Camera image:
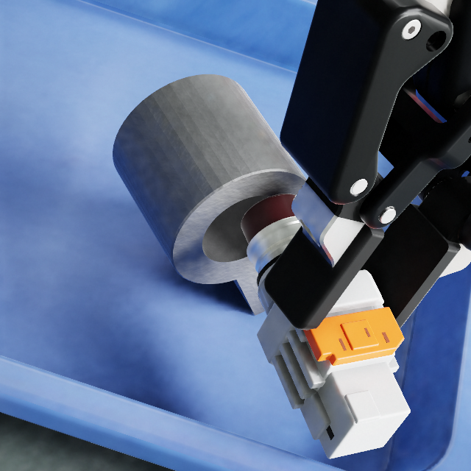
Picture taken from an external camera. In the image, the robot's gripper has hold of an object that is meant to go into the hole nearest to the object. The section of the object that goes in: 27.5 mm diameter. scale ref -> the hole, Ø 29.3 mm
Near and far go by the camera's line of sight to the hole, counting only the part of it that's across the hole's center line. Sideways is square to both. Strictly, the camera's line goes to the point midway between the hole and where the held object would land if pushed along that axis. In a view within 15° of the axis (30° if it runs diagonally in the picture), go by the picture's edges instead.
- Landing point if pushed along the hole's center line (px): (268, 208)
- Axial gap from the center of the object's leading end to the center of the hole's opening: 2 mm
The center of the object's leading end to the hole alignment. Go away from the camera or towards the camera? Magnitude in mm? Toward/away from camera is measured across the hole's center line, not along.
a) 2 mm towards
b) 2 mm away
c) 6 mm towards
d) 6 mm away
b
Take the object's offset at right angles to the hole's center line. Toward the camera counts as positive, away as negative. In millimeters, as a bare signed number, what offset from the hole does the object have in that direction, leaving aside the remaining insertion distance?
2
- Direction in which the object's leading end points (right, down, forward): [-0.35, -0.80, 0.49]
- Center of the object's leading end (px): (270, 212)
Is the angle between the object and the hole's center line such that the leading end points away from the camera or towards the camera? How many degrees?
Towards, 5 degrees
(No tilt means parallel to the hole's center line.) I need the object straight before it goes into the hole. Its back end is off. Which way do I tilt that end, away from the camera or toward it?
Toward the camera.
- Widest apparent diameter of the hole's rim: 92 px
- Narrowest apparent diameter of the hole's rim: 52 px
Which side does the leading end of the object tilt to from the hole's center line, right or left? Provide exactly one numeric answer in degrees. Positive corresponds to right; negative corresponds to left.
+8
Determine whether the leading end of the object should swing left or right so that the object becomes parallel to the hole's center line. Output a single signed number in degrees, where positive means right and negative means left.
-8
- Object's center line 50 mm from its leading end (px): (332, 345)
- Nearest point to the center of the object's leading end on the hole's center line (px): (246, 233)
